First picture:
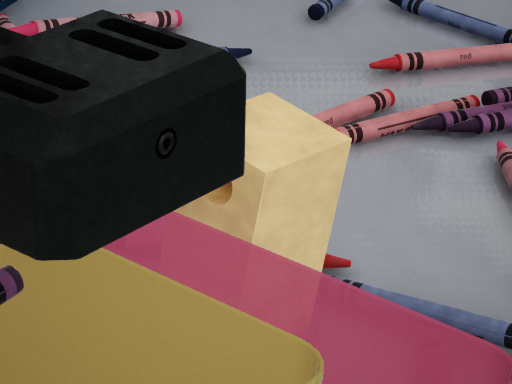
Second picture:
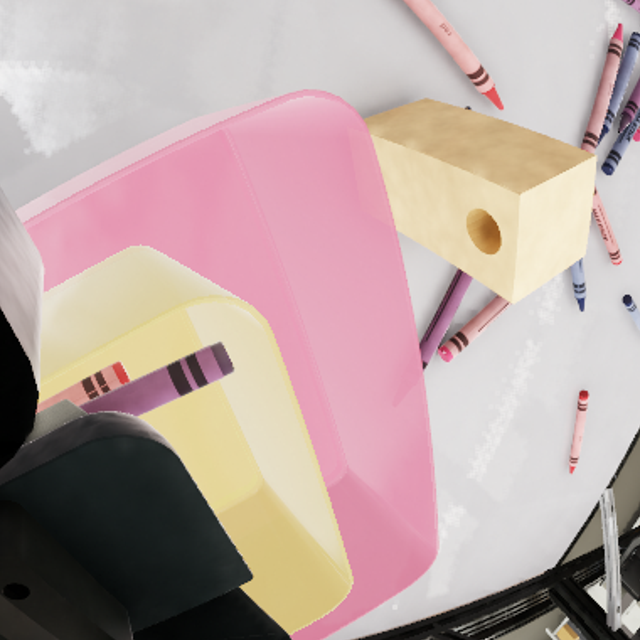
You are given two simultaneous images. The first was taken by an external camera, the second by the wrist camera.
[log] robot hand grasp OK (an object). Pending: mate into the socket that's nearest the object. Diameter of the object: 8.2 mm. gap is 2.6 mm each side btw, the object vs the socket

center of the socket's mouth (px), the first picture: (215, 182)
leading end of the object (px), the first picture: (14, 277)
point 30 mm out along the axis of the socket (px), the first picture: (143, 211)
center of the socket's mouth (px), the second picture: (483, 231)
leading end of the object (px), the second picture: (228, 355)
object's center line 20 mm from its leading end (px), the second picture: (150, 391)
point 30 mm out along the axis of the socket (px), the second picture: (403, 274)
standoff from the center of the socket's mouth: 77.9 mm
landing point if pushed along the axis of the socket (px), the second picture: (472, 228)
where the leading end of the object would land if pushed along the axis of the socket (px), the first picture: (215, 196)
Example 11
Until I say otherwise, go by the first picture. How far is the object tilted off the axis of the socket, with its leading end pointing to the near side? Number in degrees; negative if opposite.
+2.7
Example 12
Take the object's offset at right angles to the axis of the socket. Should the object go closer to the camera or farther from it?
Closer
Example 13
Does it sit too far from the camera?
Yes.
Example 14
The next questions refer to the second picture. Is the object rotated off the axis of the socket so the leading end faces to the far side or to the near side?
near side
